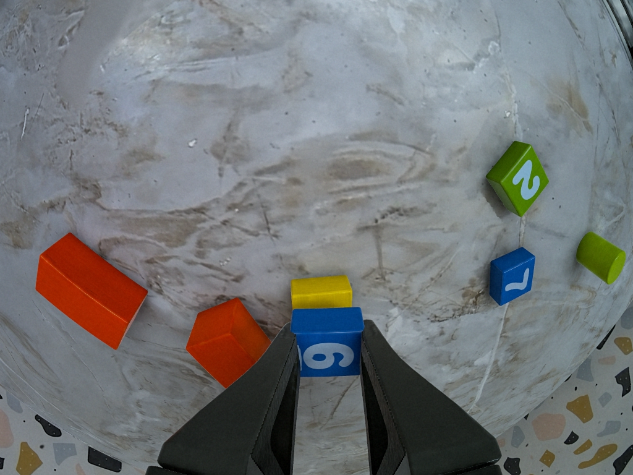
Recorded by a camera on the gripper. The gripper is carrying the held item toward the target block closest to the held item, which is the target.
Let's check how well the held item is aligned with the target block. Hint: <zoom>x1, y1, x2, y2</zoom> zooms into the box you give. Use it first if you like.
<zoom>240, 220, 390, 370</zoom>
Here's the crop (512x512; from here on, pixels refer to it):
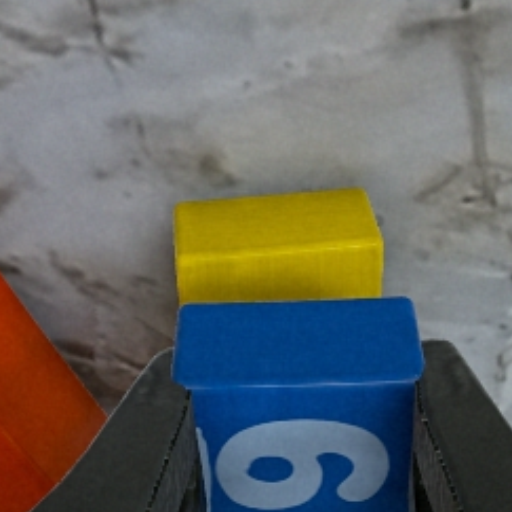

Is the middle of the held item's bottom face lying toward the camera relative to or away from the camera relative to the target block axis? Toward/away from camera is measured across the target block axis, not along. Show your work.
Leading end at (297, 379), target block at (283, 331)
Gap along the axis ≈ 16.5 mm
Pushed straight on, it lands at (282, 299)
Its miss has a component of 31.9 px toward the camera
Scale that way ≈ 5.38 px/mm
Offset = 31.9 / 5.38 = 5.9 mm
Final answer: Toward

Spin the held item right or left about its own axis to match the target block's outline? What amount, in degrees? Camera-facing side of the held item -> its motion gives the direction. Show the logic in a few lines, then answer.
Across its leading end, its midline runs from (187, 382) to (408, 374)
Matched to the target block, that would run from (187, 381) to (408, 375)
So it's rolled about 0°
Final answer: 0°

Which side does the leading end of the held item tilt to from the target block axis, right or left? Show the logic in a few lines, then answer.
Leading end at (297, 379)
10 mm back along its center line: (299, 438)
If it were straight, that would be at (308, 436)
The difference has a component of 8.9 px left
At about 8.46 px/mm, that's 8.9 / 8.46 = 1.1 mm
Its back end leans asin(1.1 / 10) = 6° that way, so its leading end points right
Final answer: Right

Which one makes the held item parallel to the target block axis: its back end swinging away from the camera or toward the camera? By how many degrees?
0°

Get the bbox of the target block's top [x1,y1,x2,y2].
[175, 241, 385, 409]

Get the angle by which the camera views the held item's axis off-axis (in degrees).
45°

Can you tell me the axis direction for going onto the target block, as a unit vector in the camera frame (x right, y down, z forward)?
[-0.10, -0.41, 0.90]

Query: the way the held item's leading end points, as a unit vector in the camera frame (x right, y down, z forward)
[0.01, -0.44, 0.90]
